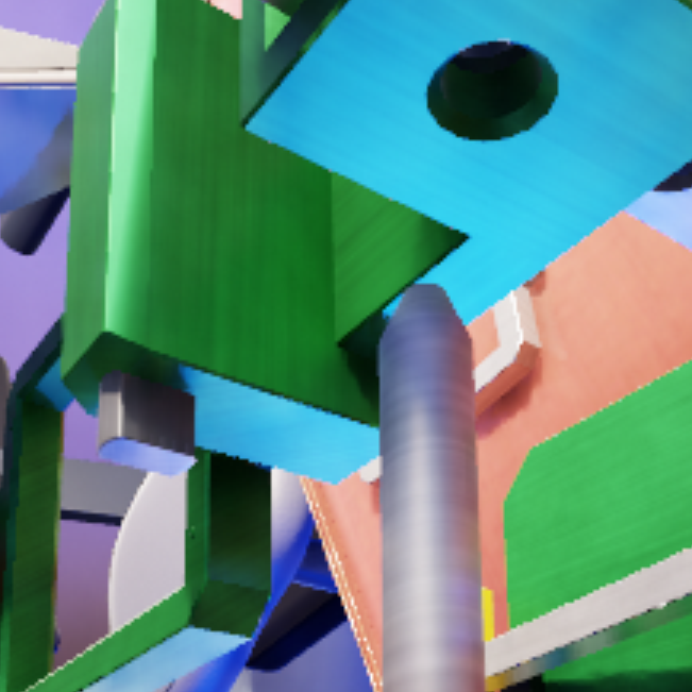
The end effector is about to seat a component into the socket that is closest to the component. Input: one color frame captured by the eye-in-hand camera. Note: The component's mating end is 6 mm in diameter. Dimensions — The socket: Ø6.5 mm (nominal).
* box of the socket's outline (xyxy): [439, 48, 544, 129]
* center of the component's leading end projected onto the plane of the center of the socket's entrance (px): (416, 127)
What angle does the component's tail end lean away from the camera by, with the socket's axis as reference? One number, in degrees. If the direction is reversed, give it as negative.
-1
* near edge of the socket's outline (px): (490, 48)
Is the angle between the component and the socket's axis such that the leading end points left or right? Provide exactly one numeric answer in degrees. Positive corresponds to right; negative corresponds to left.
1
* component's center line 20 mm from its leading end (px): (431, 582)
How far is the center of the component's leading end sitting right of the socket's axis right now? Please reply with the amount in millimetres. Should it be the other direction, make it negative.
-5.1
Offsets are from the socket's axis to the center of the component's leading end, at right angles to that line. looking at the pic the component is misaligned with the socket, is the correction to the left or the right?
to the right
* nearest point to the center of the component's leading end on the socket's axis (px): (504, 260)
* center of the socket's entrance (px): (491, 91)
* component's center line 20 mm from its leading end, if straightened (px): (440, 583)
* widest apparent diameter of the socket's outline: 108 px
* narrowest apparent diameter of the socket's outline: 79 px
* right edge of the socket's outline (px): (545, 85)
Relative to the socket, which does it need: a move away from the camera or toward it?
toward
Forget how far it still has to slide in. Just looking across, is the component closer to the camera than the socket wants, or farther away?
farther away
